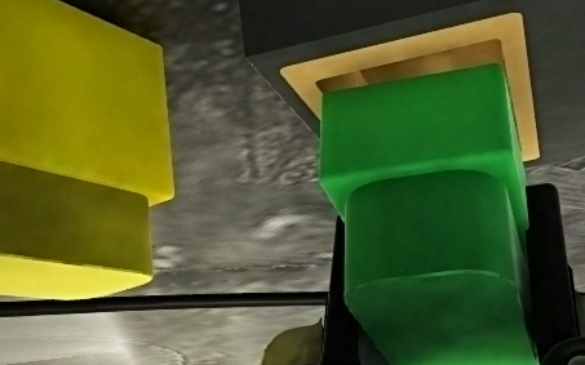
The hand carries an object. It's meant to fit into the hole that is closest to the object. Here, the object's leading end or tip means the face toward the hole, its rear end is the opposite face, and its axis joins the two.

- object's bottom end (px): [443, 173]
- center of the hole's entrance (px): [433, 122]
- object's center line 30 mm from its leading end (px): [451, 314]
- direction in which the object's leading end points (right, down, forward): [0.00, -0.86, 0.52]
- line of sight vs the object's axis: 58 degrees
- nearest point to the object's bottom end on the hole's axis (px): [443, 173]
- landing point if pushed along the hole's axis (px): [434, 121]
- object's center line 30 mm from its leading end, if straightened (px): [470, 324]
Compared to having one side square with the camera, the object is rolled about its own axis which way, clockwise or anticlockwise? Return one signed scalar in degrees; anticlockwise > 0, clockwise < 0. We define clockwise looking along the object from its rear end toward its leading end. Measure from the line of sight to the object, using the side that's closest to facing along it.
+9
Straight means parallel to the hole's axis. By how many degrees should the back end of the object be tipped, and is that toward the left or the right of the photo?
6°, toward the right.
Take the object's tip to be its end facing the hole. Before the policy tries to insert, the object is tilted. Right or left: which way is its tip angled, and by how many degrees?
Right, 6 degrees
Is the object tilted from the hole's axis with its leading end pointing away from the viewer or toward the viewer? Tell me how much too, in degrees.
away, 15 degrees
